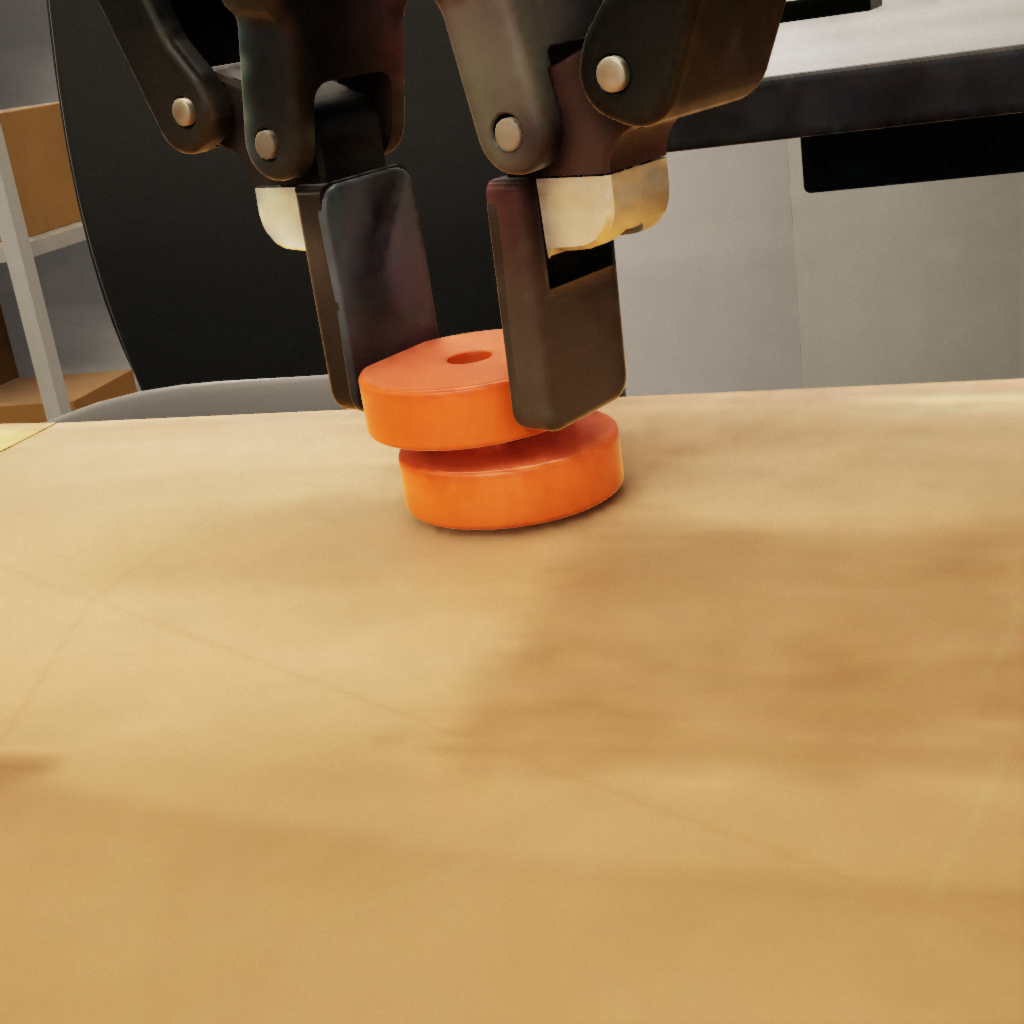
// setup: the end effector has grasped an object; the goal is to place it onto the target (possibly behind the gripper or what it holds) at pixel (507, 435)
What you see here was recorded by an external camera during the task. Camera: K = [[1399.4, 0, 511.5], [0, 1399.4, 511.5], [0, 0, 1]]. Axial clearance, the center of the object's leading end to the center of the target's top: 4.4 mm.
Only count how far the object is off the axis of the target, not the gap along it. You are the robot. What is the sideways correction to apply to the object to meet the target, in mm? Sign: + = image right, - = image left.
+4.1 mm
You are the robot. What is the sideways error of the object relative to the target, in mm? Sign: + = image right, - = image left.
-4.1 mm
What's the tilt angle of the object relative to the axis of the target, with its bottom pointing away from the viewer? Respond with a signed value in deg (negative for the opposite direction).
1
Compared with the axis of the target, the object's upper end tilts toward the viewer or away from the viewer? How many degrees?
1° toward
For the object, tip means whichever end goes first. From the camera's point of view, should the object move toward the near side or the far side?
Toward the far side.
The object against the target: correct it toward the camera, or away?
away
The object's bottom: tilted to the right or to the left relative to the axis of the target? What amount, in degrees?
1° right
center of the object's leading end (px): (479, 416)
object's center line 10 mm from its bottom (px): (470, 357)
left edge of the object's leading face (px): (368, 433)
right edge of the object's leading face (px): (590, 399)
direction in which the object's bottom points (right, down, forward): [0.14, 0.93, 0.35]
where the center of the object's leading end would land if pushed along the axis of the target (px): (483, 441)
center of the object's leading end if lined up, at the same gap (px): (503, 410)
